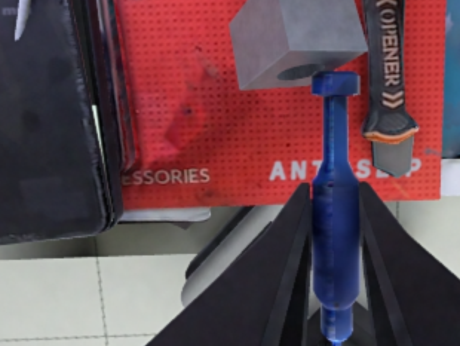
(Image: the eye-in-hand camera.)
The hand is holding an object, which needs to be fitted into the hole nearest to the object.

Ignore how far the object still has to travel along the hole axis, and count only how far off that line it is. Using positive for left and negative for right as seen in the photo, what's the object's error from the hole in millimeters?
-12 mm
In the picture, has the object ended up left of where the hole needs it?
No
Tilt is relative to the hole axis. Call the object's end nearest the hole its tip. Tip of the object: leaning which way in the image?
Right
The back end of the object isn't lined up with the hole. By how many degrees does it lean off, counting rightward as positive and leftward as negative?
-13°
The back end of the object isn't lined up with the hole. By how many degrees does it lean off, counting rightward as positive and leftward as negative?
-13°
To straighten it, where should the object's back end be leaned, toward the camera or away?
It should be leaned toward the camera.
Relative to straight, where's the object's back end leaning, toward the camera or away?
It's leaning away from the camera.
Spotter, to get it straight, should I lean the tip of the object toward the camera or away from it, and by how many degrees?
Away from the camera, 11°
